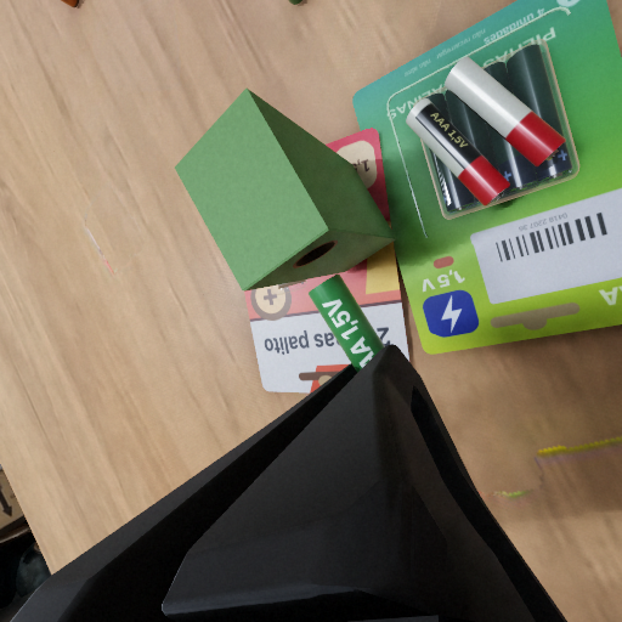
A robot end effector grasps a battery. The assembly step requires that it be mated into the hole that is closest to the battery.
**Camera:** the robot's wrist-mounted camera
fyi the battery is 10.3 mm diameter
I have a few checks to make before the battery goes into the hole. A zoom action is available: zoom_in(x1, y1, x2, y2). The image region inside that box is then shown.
zoom_in(200, 190, 420, 410)
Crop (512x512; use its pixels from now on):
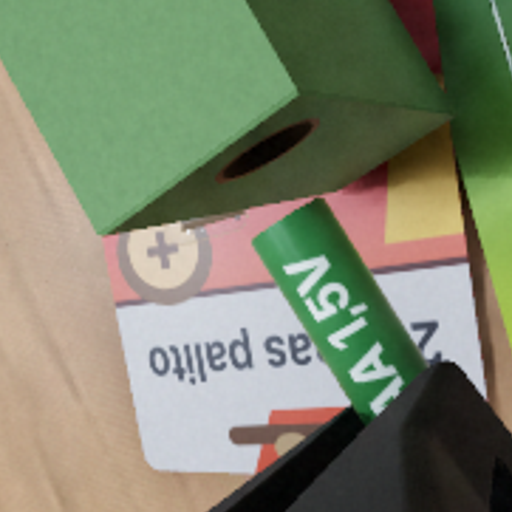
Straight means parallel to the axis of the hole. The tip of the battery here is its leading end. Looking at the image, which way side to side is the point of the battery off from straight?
Left
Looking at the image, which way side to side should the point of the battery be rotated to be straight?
Right
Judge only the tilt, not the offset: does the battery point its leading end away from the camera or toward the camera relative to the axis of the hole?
Toward
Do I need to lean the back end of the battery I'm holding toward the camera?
Yes.
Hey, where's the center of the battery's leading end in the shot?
(285, 217)
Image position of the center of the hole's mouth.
(267, 151)
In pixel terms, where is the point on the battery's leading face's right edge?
(321, 194)
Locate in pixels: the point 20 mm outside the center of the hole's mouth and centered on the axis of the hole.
(351, 297)
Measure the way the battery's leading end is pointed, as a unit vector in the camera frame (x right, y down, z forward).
[-0.53, -0.85, -0.01]
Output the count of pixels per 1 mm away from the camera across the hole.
1.7
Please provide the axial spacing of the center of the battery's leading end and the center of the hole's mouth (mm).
7.8
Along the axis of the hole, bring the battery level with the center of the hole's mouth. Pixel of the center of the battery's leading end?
(252, 161)
